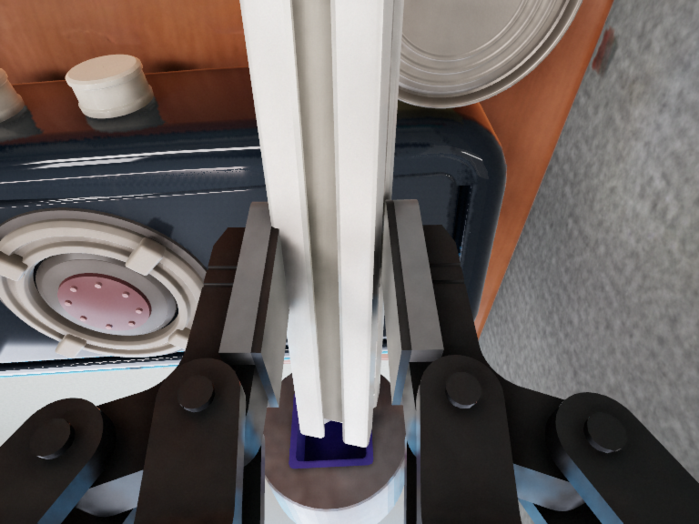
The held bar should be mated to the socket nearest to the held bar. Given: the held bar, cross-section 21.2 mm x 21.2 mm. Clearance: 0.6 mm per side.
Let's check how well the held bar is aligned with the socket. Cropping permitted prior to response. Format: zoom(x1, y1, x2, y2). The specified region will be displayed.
zoom(200, 220, 480, 500)
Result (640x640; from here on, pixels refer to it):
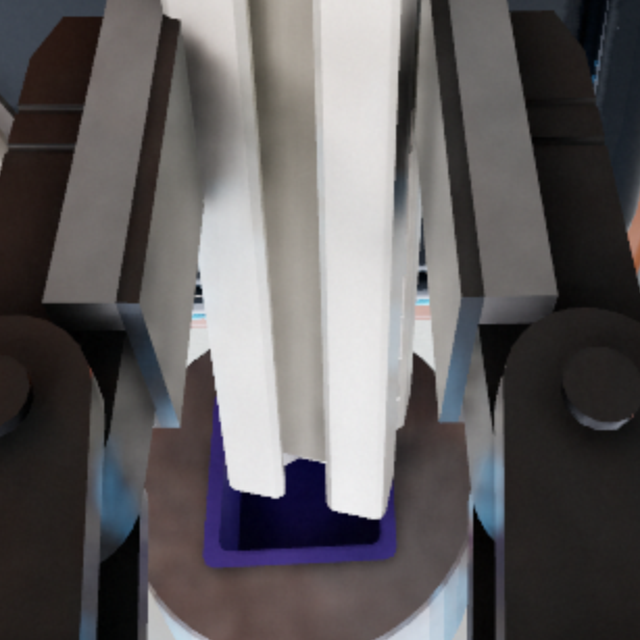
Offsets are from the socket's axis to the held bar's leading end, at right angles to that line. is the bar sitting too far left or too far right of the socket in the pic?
too far right
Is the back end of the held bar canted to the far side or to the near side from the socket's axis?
Far side
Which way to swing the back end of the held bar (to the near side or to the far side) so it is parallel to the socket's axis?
Near side
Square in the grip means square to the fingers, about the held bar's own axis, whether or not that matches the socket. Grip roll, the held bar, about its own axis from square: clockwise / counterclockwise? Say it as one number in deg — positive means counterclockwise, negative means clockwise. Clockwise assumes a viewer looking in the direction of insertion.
-13
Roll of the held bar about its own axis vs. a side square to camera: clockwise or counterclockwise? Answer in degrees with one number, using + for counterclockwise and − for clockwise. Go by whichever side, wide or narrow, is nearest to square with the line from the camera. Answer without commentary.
-15
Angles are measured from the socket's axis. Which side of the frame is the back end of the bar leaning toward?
Right
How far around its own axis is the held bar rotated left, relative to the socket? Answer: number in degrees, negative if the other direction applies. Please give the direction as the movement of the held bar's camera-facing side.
14
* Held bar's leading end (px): (323, 433)
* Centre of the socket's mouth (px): (300, 469)
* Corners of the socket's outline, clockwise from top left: (227, 402), (373, 394), (381, 543), (218, 551)
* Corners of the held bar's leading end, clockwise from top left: (270, 357), (411, 384), (383, 521), (226, 487)
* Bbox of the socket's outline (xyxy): [218, 394, 381, 551]
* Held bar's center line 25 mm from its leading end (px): (319, 318)
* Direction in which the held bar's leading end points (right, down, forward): [0.01, 0.77, 0.63]
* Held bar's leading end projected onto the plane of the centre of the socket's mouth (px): (328, 466)
